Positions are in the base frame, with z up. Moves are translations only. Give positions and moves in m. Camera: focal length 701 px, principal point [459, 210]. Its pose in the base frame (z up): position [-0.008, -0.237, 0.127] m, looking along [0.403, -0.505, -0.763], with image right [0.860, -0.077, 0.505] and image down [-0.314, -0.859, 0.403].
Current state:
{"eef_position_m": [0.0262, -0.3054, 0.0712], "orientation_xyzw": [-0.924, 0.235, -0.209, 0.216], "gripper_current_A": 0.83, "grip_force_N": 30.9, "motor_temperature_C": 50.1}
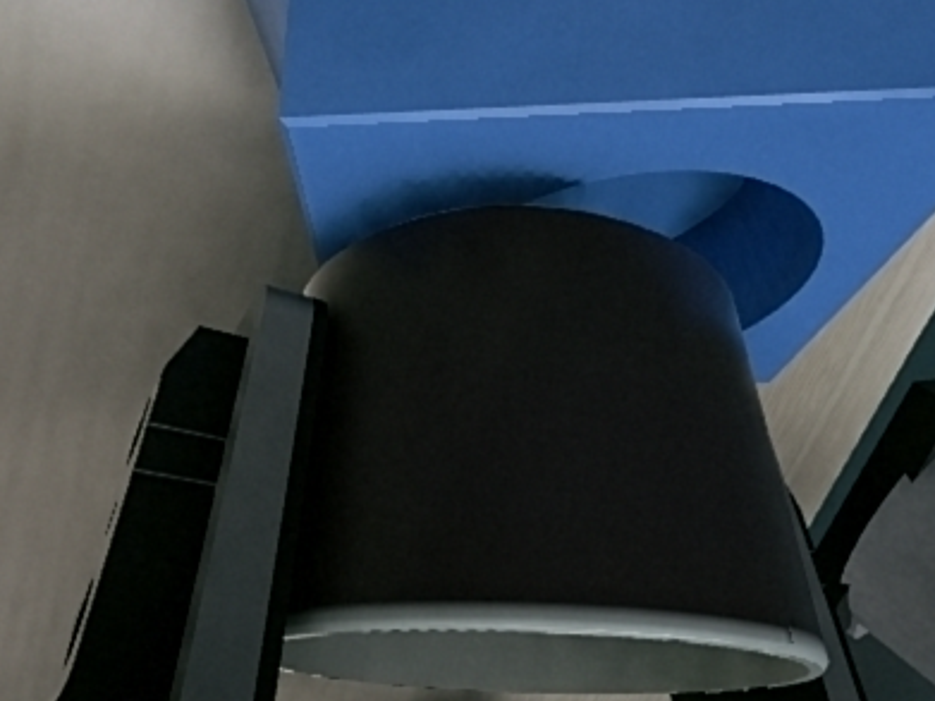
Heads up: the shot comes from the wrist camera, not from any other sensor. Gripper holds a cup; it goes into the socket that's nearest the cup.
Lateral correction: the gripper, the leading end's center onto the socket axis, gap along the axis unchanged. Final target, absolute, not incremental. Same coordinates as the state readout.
[0.0431, -0.3141, 0.0756]

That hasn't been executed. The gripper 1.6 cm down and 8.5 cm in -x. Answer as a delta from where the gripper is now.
[-0.0850, 0.0000, -0.0160]
